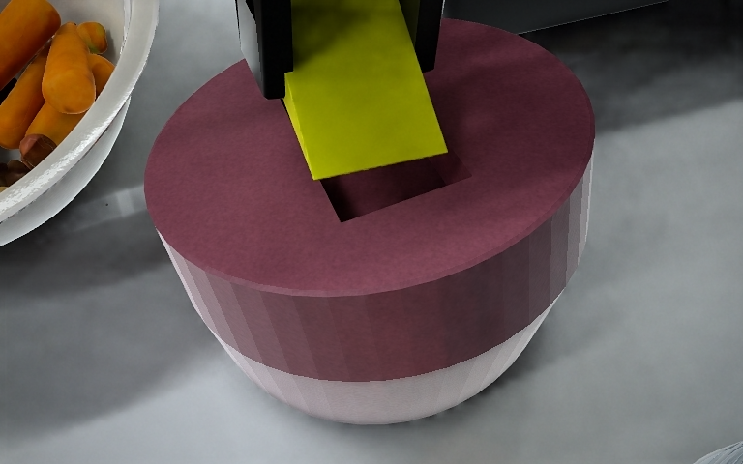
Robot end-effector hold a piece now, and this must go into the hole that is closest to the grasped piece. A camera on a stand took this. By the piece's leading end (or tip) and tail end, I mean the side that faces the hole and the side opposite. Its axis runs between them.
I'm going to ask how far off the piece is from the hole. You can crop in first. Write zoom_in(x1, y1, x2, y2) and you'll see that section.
zoom_in(220, 0, 580, 360)
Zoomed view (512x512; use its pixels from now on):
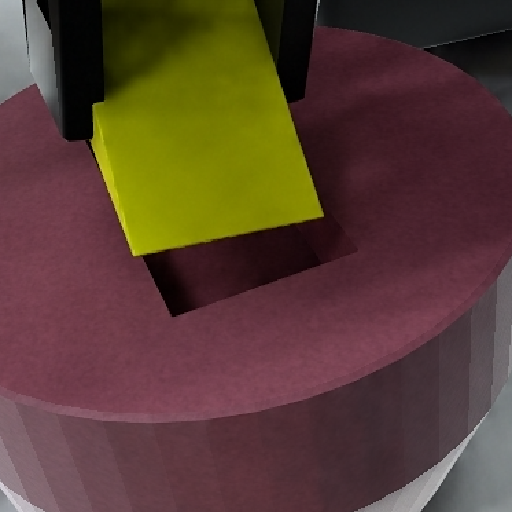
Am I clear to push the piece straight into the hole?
No. Tilt the piece's tail end 10° left and 8° to the far side, pivoting on its leading end. Shift the piece 3 mm right and 2 mm to the near side. Then guide it straight in.
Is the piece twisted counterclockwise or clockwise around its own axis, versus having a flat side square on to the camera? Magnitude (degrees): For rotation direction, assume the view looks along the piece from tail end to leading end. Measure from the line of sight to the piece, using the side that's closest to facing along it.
Counterclockwise, 17°
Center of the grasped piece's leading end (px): (172, 111)
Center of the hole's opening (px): (202, 178)
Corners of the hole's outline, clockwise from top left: (75, 120), (226, 73), (361, 251), (171, 317)
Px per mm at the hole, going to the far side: 3.4
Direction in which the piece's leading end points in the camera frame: [-0.04, 0.64, 0.77]
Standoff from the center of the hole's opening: 13 mm
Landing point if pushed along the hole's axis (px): (185, 174)
